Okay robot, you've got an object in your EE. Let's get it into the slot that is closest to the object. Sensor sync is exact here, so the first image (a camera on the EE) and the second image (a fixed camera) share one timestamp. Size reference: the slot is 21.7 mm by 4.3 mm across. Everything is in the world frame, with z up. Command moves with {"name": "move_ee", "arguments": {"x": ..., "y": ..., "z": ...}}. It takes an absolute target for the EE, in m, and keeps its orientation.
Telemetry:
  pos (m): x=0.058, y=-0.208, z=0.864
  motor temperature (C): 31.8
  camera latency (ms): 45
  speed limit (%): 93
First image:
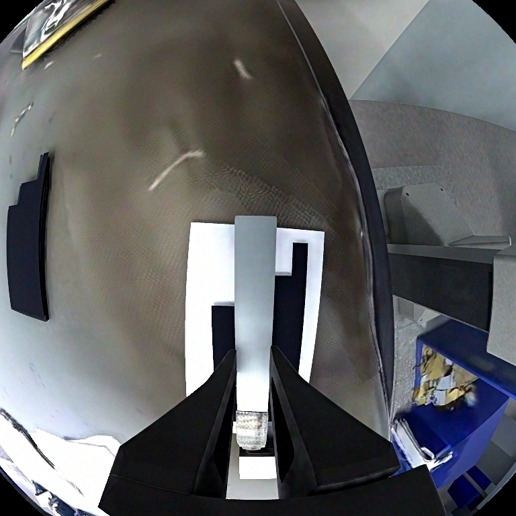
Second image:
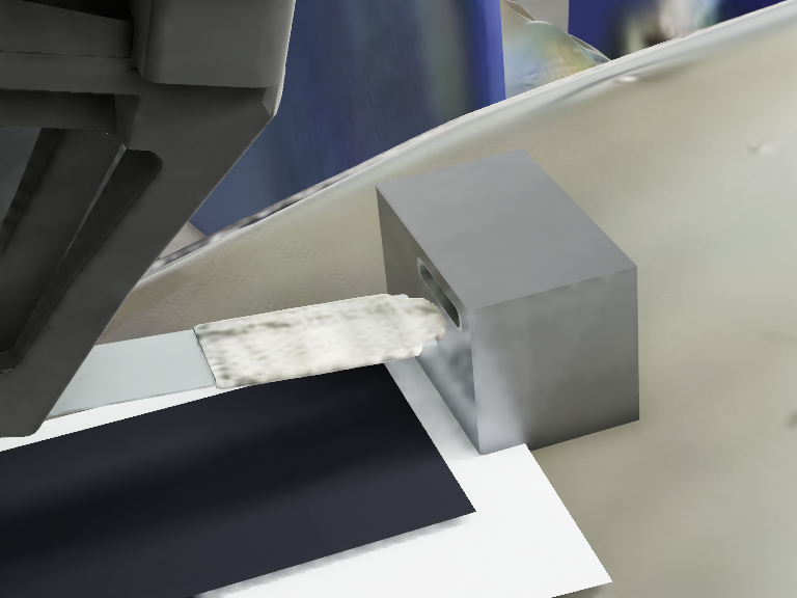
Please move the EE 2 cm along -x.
{"name": "move_ee", "arguments": {"x": 0.038, "y": -0.208, "z": 0.864}}
